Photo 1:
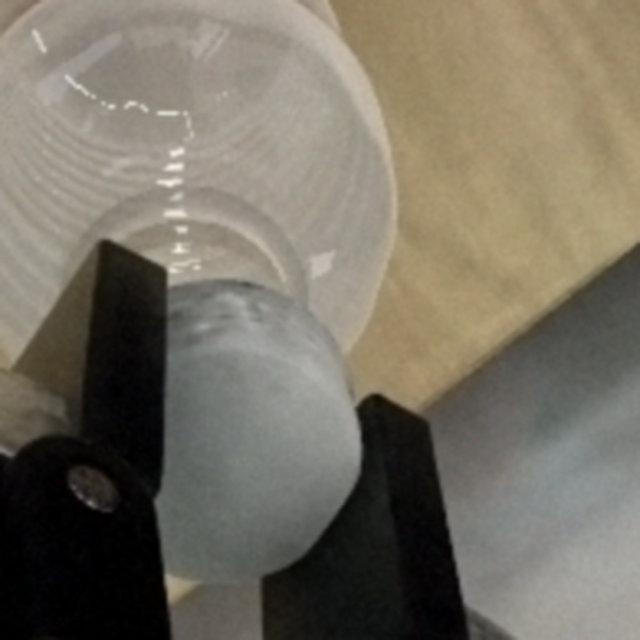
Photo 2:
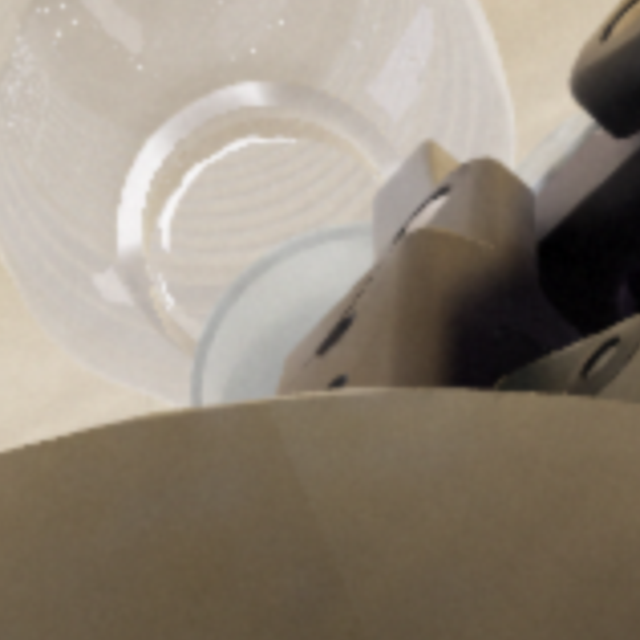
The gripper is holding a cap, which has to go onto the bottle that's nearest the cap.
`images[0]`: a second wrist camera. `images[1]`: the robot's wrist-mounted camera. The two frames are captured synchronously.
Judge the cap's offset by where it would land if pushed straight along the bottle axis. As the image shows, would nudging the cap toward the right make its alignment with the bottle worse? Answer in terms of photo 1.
Yes
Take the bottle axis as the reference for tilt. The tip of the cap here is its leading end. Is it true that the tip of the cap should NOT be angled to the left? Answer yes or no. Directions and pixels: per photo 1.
yes
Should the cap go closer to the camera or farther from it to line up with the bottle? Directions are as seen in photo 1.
Farther
